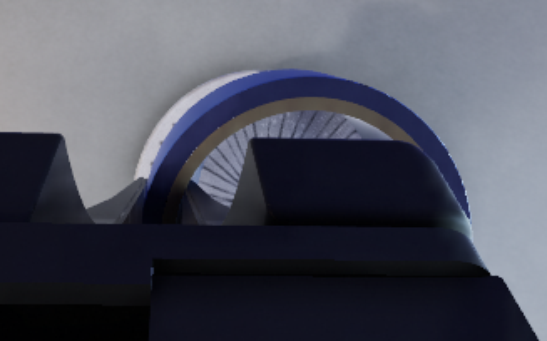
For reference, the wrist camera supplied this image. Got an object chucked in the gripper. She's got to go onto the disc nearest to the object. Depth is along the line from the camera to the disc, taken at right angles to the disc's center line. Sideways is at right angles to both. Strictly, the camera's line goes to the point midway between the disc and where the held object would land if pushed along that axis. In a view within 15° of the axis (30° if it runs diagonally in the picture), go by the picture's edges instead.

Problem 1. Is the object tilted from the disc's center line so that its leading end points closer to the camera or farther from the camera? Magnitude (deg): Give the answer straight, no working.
closer, 6 degrees
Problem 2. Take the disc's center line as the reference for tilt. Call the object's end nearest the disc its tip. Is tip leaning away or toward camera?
toward
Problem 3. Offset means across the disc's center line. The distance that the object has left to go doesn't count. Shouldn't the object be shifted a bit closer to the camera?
No
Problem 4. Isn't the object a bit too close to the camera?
Yes
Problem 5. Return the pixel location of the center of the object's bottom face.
(288, 208)
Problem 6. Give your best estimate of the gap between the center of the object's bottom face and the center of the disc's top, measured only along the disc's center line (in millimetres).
21.3 mm
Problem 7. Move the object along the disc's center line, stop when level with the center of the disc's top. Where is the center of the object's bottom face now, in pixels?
(277, 192)
